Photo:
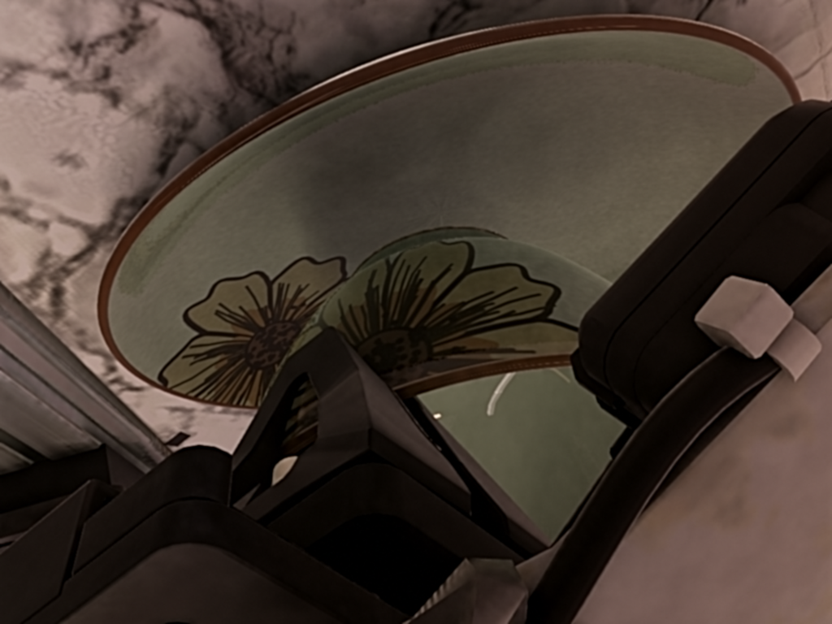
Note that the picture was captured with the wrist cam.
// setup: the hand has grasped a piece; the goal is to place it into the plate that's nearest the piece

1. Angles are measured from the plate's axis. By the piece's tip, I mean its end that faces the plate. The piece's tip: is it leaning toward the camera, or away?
away
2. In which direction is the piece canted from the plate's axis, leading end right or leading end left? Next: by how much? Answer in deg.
Right, 3°
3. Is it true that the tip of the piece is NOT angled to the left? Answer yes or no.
yes
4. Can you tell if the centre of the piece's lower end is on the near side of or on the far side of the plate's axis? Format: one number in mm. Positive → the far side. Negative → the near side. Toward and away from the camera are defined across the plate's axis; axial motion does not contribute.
-10.5
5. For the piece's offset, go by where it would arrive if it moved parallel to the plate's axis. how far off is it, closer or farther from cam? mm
closer, 10.5 mm
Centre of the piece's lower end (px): (435, 285)
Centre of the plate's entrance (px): (461, 273)
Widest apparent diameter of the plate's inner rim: 720 px
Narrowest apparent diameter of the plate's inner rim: 310 px
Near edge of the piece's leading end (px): (416, 229)
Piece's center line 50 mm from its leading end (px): (474, 444)
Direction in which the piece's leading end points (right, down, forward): [-0.18, -0.80, 0.57]
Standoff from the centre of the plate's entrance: 5.6 mm
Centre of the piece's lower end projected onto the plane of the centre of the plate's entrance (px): (429, 267)
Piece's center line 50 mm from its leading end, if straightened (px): (489, 455)
